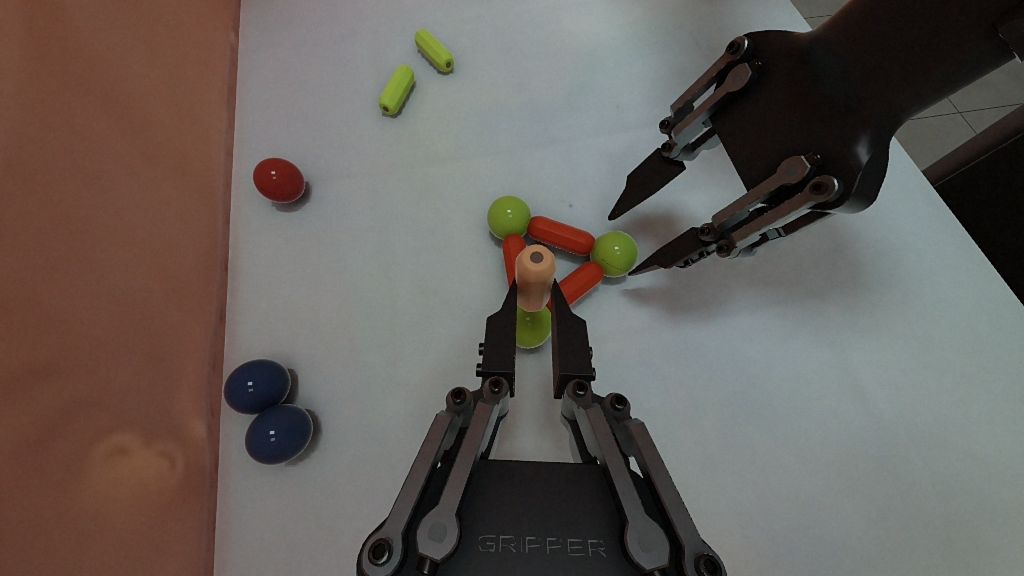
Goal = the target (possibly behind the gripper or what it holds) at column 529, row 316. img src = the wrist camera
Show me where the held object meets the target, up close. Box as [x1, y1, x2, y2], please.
[480, 280, 580, 380]
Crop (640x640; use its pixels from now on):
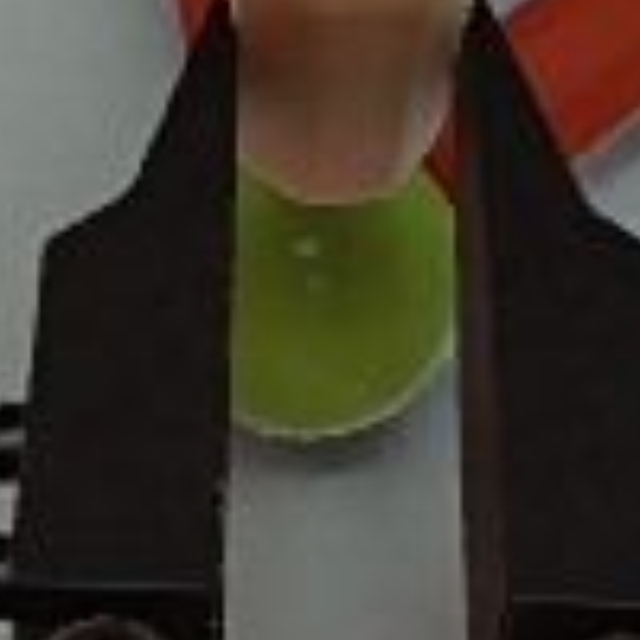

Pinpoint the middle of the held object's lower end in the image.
[317, 230]

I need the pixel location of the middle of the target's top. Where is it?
[313, 234]

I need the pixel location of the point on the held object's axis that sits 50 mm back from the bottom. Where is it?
[341, 22]

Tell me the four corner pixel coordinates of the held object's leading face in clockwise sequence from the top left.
[297, 96], [462, 213], [337, 372], [171, 246]

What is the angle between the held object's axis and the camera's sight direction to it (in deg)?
19 degrees

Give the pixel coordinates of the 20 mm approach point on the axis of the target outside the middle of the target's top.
[326, 178]

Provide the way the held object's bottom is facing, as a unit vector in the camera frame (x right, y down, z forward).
[0.01, 0.40, 0.92]

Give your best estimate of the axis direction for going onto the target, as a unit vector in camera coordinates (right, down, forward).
[-0.01, 0.34, 0.94]

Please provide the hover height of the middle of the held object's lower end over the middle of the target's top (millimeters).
2.1 mm

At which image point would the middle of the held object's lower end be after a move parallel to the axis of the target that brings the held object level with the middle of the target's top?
[316, 235]

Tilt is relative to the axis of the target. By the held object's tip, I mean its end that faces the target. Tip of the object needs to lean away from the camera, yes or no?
Yes

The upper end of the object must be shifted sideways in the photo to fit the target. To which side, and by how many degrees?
Right, 2°

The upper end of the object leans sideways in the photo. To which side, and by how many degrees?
Left, 2°

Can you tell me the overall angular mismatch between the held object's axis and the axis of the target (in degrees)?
4 degrees
